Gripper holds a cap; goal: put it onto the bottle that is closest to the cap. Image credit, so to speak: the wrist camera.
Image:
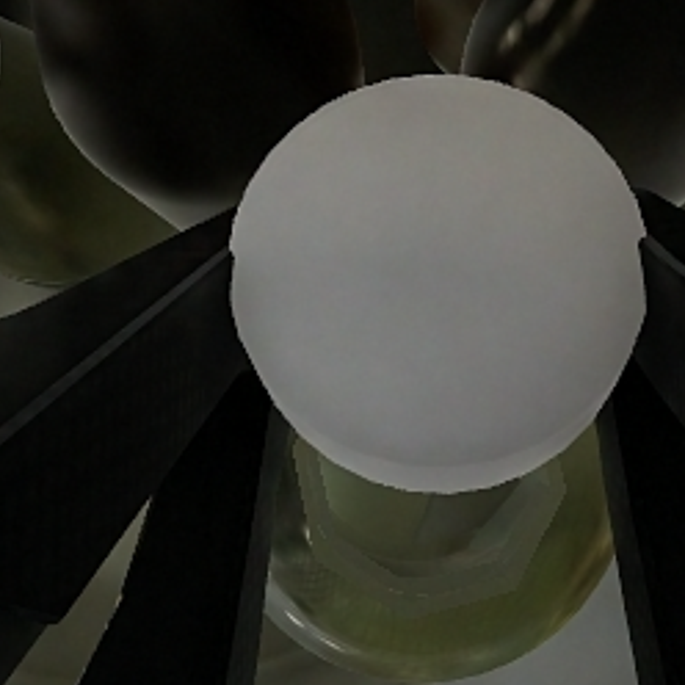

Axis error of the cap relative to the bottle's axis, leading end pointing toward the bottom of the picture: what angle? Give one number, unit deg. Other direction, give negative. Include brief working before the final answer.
Leading end at (438,301)
10 mm back along its center line: (438,248)
If it were straight, that would be at (443,286)
The difference has a component of 38.4 px toward the top of the picture
At about 13.53 px/mm, that's 38.4 / 13.53 = 2.8 mm
Its tail end leans asin(2.8 / 10) = 16° that way, so its leading end points toward the bottom of the picture
So: 16
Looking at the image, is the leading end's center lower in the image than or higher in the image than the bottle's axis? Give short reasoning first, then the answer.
Leading end at (438,301), bottle at (428,469)
Gap along the axis ≈ 13.0 mm
Pushed straight on, it lands at (434,315)
Its miss has a component of 153.3 px toward the top of the picture
Scale that way ≈ 10.73 px/mm
Offset = 153.3 / 10.73 = 14.3 mm
So: Higher
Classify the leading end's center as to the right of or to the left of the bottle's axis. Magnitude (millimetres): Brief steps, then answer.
Leading end at (438,301), bottle at (428,469)
Gap along the axis ≈ 13.0 mm
Pushed straight on, it lands at (434,315)
Its miss has a component of 5.8 px to the right
Scale that way ≈ 10.39 px/mm
Offset = 5.8 / 10.39 = 0.6 mm
So: Right, 0.6 mm
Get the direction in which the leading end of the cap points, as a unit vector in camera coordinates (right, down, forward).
[0.02, 0.52, 0.85]
